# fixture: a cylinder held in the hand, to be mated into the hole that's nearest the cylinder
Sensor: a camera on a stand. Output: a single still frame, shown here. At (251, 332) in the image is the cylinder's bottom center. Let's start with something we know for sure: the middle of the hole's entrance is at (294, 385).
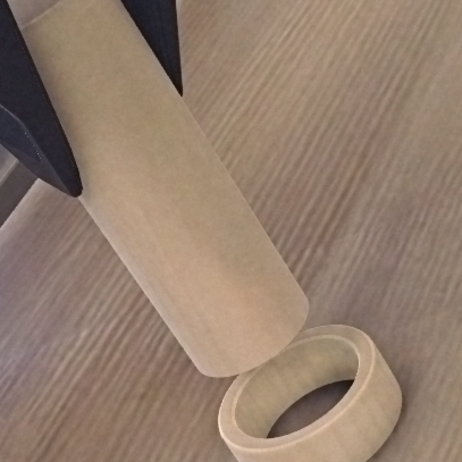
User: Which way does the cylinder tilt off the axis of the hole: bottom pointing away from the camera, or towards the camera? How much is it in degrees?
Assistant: 1° towards
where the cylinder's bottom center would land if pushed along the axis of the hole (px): (286, 384)
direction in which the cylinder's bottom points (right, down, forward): [0.47, 0.72, 0.51]
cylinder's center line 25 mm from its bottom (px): (197, 249)
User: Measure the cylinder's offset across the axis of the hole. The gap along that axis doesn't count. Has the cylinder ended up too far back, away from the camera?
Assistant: Yes
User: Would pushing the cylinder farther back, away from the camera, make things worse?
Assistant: Yes
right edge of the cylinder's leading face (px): (305, 296)
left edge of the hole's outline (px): (234, 424)
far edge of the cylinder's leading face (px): (234, 306)
